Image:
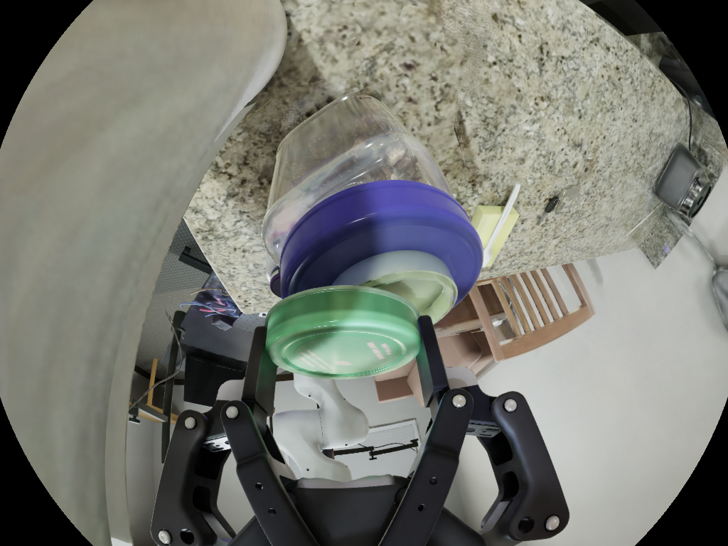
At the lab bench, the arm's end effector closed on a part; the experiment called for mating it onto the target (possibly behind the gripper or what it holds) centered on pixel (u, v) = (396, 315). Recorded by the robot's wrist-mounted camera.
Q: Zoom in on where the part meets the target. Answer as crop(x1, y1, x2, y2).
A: crop(140, 120, 490, 470)
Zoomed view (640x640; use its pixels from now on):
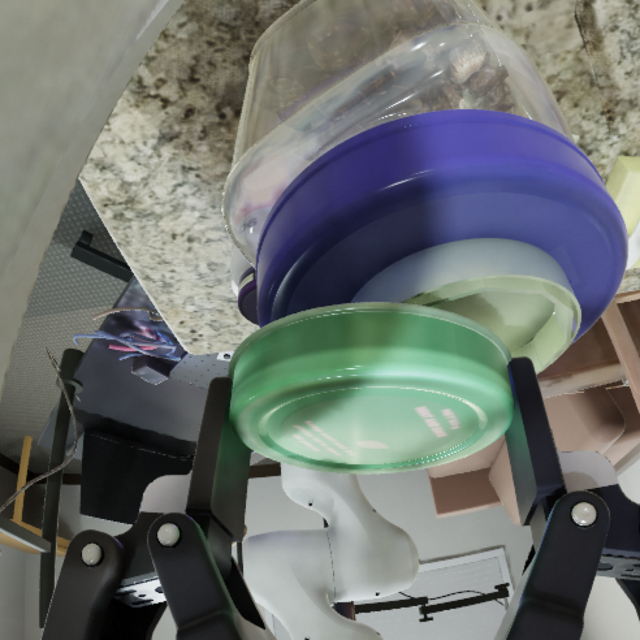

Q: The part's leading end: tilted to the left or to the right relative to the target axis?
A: right

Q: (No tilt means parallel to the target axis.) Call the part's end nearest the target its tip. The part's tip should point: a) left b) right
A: a

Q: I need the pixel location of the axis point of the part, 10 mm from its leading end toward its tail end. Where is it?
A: [372, 419]

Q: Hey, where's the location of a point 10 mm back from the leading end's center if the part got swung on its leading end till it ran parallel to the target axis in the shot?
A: [376, 419]

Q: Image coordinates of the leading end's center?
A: [371, 384]

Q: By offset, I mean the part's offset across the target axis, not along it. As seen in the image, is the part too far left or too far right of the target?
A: Too far left

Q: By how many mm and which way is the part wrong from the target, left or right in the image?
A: 26.9 mm left

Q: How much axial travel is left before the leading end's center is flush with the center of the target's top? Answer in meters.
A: 0.0058 m

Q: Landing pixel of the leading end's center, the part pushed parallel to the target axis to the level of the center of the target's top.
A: [368, 364]

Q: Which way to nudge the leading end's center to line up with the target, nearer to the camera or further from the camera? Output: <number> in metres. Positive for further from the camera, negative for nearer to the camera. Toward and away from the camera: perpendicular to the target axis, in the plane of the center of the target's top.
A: 0.0082

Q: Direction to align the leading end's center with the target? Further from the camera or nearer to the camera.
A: further

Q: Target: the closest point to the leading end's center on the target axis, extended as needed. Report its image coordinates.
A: [473, 376]
